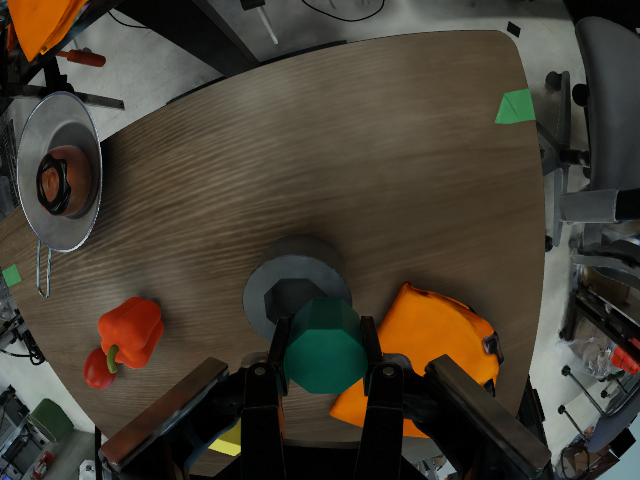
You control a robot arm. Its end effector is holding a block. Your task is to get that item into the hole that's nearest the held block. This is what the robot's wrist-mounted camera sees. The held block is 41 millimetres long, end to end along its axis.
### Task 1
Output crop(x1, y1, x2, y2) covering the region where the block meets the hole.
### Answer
crop(260, 250, 490, 480)
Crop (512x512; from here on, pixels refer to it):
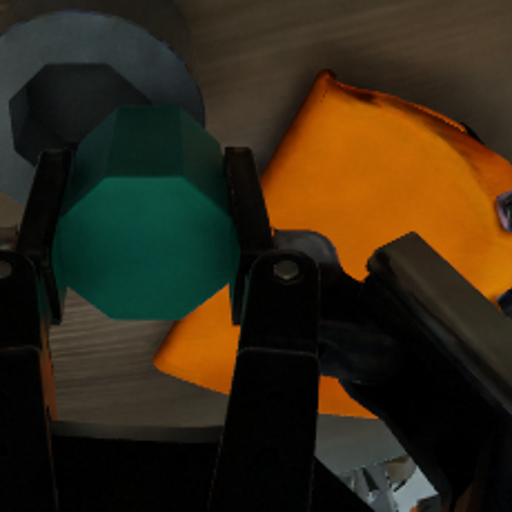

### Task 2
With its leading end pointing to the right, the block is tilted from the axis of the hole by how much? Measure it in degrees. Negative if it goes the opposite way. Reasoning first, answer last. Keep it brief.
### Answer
Leading end at (149, 169)
30 mm back along its center line: (146, 228)
If it were straight, that would be at (149, 243)
The difference has a component of 4.7 px to the left
At about 4.52 px/mm, that's 4.7 / 4.52 = 1.0 mm
Its rear end leans asin(1.0 / 30) = 2° that way, so its leading end points to the right
Answer: 2

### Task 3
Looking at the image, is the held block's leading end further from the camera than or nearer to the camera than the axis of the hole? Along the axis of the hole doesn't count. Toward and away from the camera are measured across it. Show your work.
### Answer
Leading end at (149, 169), hole at (80, 127)
Gap along the axis ≈ 5.1 mm
Pushed straight in, it lands at (149, 158)
Its miss has a component of 25.0 px further from the camera
Scale that way ≈ 3.15 px/mm
Offset = 25.0 / 3.15 = 7.9 mm
Answer: Further

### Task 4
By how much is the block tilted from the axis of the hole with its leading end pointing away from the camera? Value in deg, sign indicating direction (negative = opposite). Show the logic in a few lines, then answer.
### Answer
Leading end at (149, 169)
30 mm back along its center line: (146, 228)
If it were straight, that would be at (149, 243)
The difference has a component of 14.2 px nearer to the camera
At about 3.38 px/mm, that's 14.2 / 3.38 = 4.2 mm
Its rear end leans asin(4.2 / 30) = 8° that way, so its leading end points further from the camera
Answer: 8

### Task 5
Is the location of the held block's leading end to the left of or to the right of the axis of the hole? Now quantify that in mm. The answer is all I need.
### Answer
19.0 mm right

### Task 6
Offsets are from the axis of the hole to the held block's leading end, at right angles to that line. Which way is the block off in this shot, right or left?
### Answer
It's off to the right.
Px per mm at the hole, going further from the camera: 3.2
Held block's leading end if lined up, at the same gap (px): (79, 137)
